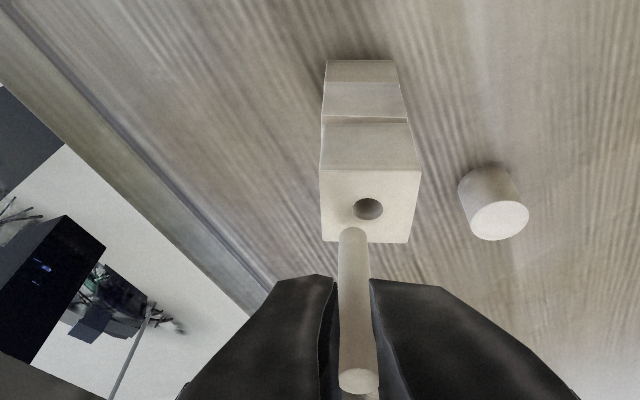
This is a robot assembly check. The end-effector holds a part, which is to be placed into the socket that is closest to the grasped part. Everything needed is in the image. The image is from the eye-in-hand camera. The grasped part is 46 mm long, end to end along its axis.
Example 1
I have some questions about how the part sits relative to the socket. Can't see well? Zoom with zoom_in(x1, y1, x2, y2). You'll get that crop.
zoom_in(260, 170, 470, 380)
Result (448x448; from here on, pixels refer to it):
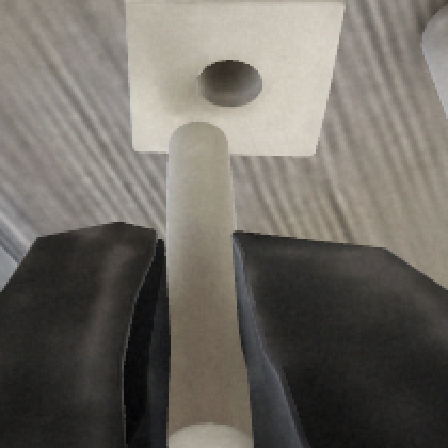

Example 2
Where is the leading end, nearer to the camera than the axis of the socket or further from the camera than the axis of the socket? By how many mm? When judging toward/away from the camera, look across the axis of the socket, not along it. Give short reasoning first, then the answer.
Leading end at (198, 144), socket at (229, 84)
Gap along the axis ≈ 6.6 mm
Pushed straight in, it lands at (197, 111)
Its miss has a component of 25.4 px further from the camera
Scale that way ≈ 4.86 px/mm
Offset = 25.4 / 4.86 = 5.2 mm
Answer: Further, 5.2 mm

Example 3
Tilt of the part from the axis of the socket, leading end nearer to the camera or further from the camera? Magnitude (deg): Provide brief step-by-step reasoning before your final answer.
Leading end at (198, 144)
30 mm back along its center line: (204, 309)
If it were straight, that would be at (201, 340)
The difference has a component of 27.0 px nearer to the camera
At about 4.64 px/mm, that's 27.0 / 4.64 = 5.8 mm
Its tail end leans asin(5.8 / 30) = 11° that way, so its leading end points further from the camera
Answer: Further, 11°

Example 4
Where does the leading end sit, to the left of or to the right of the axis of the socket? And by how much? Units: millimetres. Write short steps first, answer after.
Leading end at (198, 144), socket at (229, 84)
Gap along the axis ≈ 6.6 mm
Pushed straight in, it lands at (197, 111)
Its miss has a component of 33.2 px to the left
Scale that way ≈ 6.84 px/mm
Offset = 33.2 / 6.84 = 4.9 mm
Answer: Left, 4.9 mm

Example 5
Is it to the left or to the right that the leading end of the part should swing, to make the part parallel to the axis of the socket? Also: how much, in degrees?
Right, 1°
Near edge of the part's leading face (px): (196, 119)
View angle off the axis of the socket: 43°
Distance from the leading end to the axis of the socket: 7.1 mm
